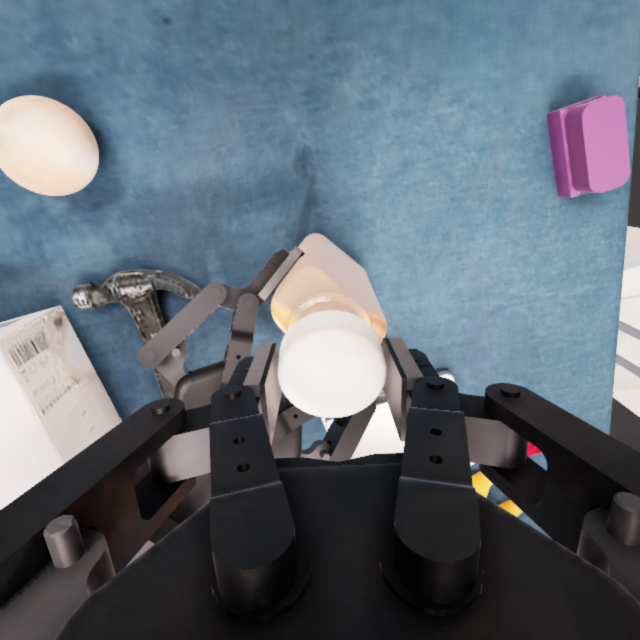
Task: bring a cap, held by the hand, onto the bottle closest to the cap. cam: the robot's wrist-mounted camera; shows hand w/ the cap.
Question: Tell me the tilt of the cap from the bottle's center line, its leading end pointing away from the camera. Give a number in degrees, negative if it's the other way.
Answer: -10
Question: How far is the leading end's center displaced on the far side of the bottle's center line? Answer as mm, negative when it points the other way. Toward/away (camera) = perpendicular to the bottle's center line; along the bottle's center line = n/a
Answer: -5.4
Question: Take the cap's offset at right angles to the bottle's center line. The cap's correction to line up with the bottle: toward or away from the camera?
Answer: Away
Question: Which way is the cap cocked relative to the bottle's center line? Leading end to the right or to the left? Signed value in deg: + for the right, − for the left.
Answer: 0
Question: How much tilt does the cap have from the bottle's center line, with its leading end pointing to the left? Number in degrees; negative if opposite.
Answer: 0
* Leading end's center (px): (331, 354)
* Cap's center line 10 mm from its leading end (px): (331, 369)
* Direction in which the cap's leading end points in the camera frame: [-0.01, -0.50, 0.87]
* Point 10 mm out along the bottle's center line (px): (330, 352)
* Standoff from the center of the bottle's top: 24.2 mm
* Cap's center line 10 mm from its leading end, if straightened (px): (331, 365)
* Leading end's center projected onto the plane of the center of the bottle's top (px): (330, 332)
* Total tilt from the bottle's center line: 10°
